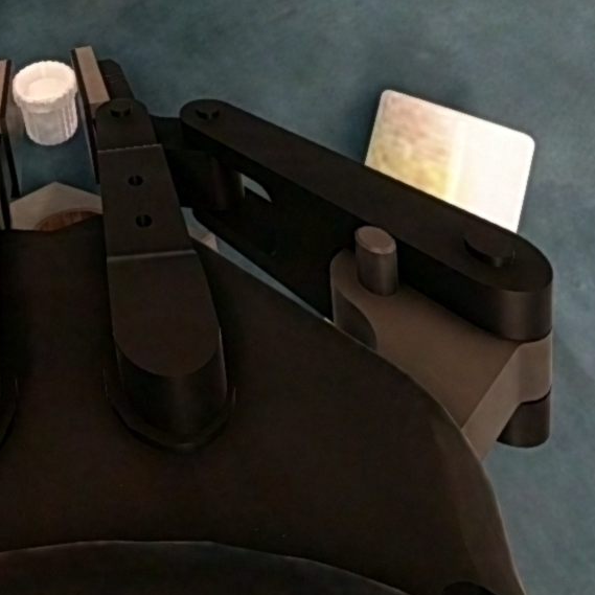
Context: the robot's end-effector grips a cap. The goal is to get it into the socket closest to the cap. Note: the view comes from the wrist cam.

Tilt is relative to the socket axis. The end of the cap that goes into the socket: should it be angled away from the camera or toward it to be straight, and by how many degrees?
Toward the camera, 27°
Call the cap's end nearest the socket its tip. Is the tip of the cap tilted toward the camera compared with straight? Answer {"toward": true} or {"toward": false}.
{"toward": false}
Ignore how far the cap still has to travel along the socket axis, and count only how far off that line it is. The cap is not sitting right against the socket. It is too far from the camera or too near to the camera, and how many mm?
Too far from the camera, by 3.2 mm.
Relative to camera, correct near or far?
Near
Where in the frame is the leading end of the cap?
(52, 126)
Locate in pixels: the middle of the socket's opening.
(72, 228)
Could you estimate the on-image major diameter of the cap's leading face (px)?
52 px
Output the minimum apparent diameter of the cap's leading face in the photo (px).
37 px
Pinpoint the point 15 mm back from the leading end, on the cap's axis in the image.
(44, 86)
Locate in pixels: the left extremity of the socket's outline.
(37, 235)
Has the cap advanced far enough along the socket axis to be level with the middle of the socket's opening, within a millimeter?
no
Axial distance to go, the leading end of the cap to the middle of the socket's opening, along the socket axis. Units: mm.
28.2 mm
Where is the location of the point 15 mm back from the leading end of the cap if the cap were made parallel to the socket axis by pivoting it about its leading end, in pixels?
(42, 77)
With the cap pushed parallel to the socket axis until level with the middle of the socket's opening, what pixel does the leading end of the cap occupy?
(70, 223)
